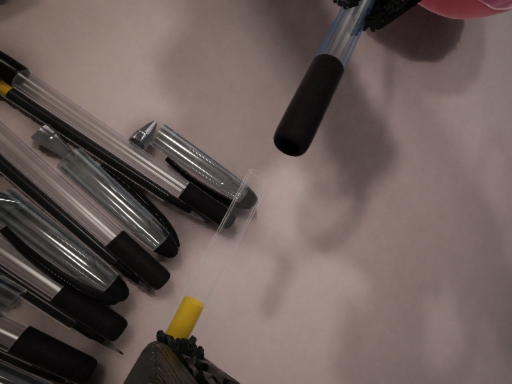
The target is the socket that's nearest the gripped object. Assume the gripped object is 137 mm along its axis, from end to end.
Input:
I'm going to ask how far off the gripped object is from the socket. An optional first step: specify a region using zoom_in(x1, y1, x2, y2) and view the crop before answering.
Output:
zoom_in(130, 70, 340, 280)
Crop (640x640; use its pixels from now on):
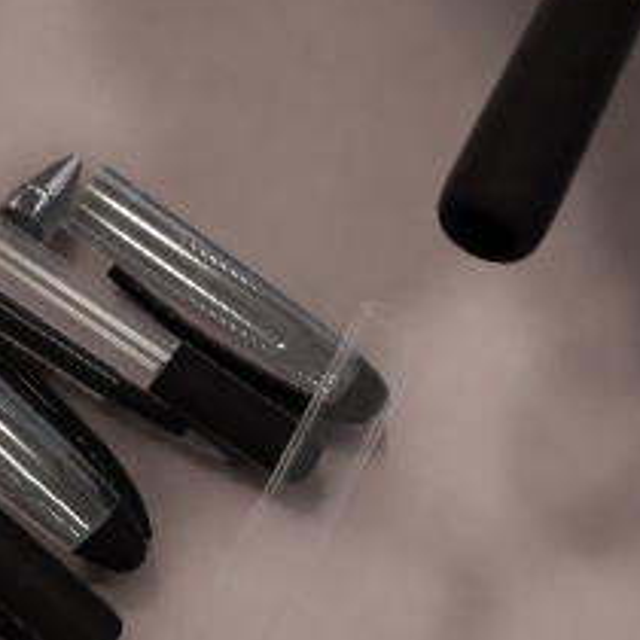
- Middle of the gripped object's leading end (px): (395,320)
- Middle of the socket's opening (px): (483,232)
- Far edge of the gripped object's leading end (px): (392,328)
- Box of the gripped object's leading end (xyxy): [362, 301, 428, 338]
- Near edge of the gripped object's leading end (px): (398,312)
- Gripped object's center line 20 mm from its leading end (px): (271,561)
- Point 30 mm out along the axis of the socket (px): (315,570)
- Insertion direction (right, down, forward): [0.43, -0.85, 0.31]
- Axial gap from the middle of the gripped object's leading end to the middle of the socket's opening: 11 mm
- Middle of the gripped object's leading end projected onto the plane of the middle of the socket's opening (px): (454,206)

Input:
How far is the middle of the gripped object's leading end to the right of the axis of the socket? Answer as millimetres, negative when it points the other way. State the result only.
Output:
-3

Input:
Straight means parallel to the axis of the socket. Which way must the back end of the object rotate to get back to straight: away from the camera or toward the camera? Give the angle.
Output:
Toward the camera, 8°

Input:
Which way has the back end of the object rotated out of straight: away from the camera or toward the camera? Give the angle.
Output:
Away from the camera, 8°
